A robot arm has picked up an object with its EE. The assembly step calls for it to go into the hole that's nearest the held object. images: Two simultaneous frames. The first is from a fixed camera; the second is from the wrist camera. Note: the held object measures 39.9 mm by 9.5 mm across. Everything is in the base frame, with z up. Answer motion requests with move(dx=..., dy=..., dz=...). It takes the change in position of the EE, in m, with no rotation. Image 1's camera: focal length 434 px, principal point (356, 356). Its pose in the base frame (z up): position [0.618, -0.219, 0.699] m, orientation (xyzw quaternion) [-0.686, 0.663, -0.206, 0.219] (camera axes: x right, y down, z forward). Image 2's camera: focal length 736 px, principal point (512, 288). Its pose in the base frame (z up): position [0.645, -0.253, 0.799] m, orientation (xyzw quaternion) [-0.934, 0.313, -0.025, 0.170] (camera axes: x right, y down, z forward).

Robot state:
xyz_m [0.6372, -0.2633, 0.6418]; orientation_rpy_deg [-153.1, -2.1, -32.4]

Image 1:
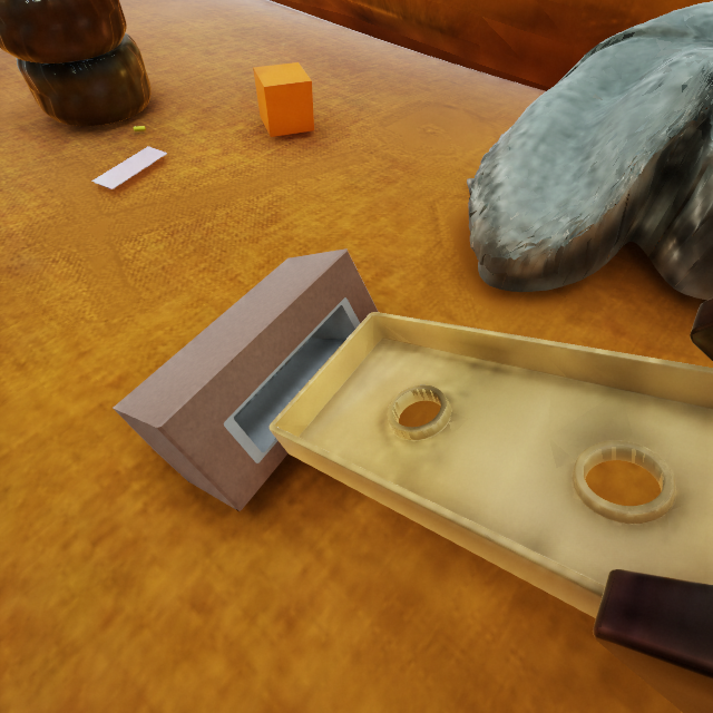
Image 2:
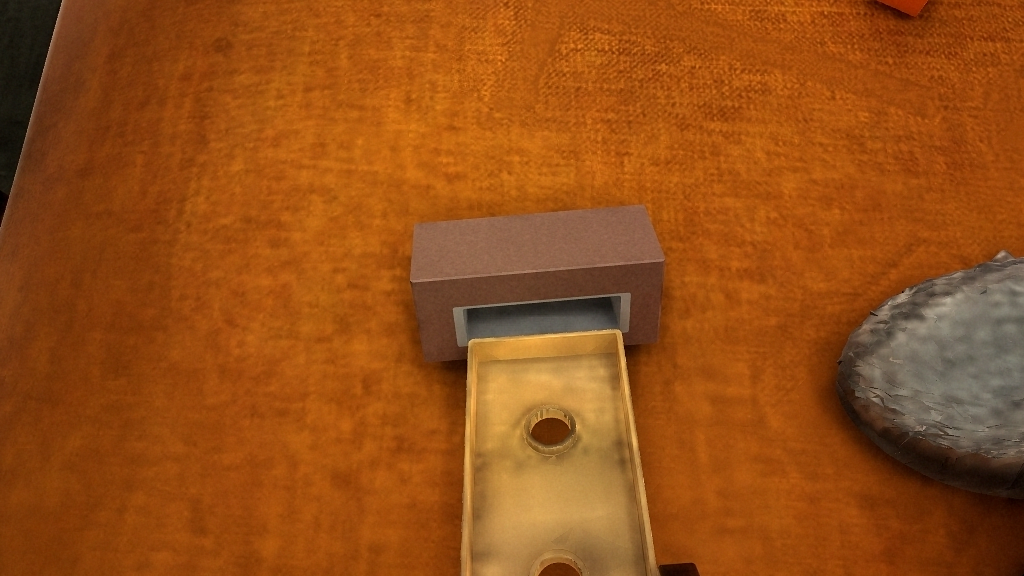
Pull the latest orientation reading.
[-153.1, -2.1, -32.4]
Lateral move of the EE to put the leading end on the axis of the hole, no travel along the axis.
move(dx=0.0001, dy=-0.0003, dz=-0.0003)
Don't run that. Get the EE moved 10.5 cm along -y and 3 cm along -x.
move(dx=-0.0300, dy=-0.1050, dz=0.0000)
